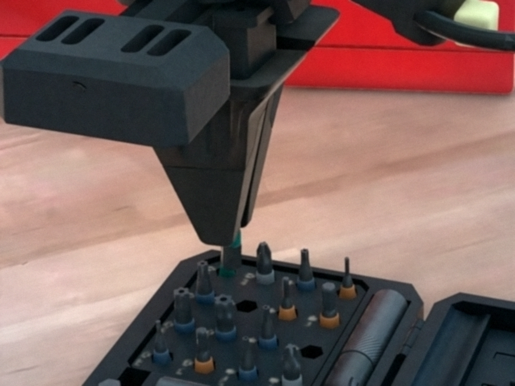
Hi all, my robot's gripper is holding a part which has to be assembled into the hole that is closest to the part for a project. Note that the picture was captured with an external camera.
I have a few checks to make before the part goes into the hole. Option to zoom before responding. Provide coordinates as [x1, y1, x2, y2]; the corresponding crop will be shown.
[170, 230, 290, 350]
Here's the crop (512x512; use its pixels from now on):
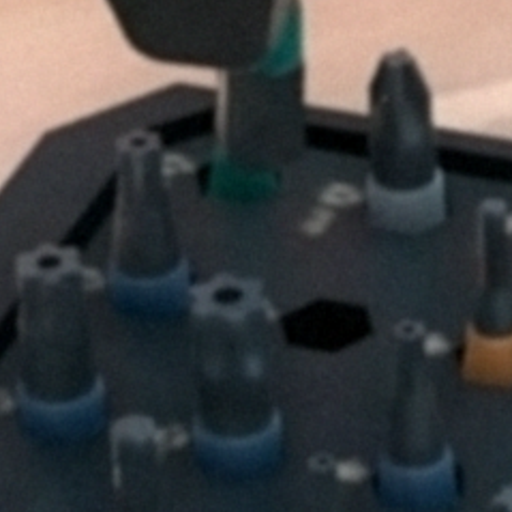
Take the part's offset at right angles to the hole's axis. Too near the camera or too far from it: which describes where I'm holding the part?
Too far from it.
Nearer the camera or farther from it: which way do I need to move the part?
Nearer the camera.
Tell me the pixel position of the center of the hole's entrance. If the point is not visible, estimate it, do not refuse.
(327,325)
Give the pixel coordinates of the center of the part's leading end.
(261,154)
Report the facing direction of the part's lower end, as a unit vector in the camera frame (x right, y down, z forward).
[-0.02, 0.86, 0.51]
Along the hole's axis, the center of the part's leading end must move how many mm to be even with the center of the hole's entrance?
13.4 mm
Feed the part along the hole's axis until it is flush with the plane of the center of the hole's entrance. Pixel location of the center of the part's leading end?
(271,295)
